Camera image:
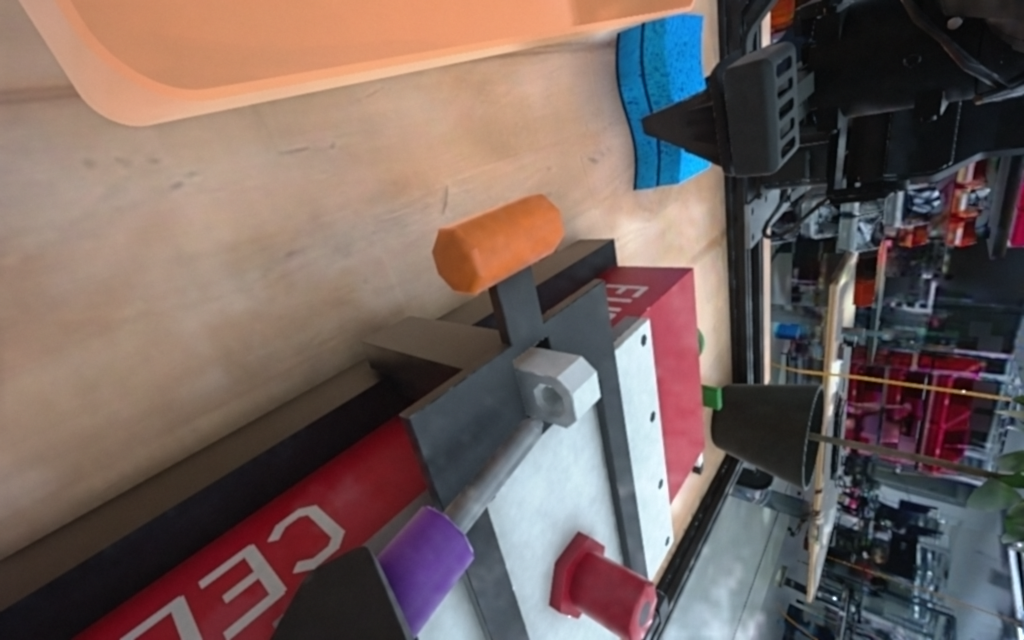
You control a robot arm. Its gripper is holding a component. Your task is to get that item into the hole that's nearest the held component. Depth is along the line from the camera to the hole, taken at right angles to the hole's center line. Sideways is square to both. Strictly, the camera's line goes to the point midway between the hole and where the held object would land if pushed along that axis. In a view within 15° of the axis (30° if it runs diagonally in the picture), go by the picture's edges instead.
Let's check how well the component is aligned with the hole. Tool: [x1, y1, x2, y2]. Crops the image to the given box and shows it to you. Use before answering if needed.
[430, 370, 590, 530]
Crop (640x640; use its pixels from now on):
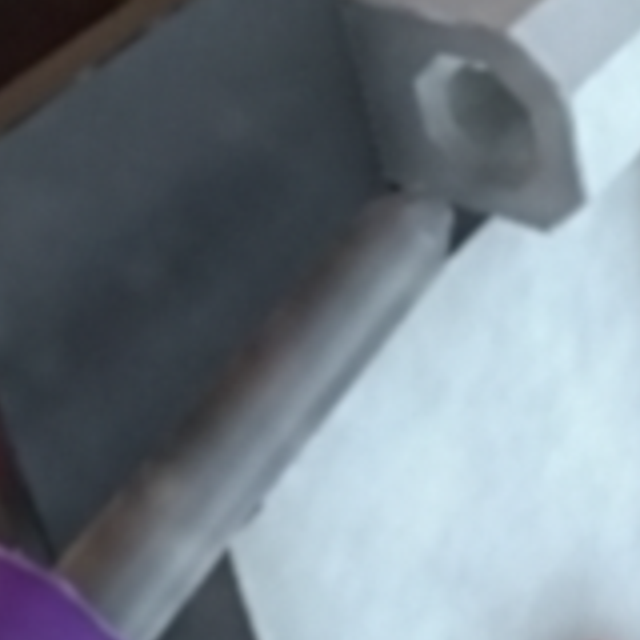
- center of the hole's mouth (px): (479, 123)
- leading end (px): (434, 200)
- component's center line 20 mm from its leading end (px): (242, 434)
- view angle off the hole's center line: 53 degrees
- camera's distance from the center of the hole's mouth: 11.8 cm
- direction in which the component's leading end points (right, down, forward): [0.58, -0.51, 0.64]
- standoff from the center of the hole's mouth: 7 mm
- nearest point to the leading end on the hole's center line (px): (412, 183)
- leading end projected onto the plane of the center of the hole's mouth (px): (501, 138)

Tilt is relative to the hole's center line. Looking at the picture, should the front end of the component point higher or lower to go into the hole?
lower

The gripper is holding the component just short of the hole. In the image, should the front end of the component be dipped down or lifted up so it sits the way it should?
down

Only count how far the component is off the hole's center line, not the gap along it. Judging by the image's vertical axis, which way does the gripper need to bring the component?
Up
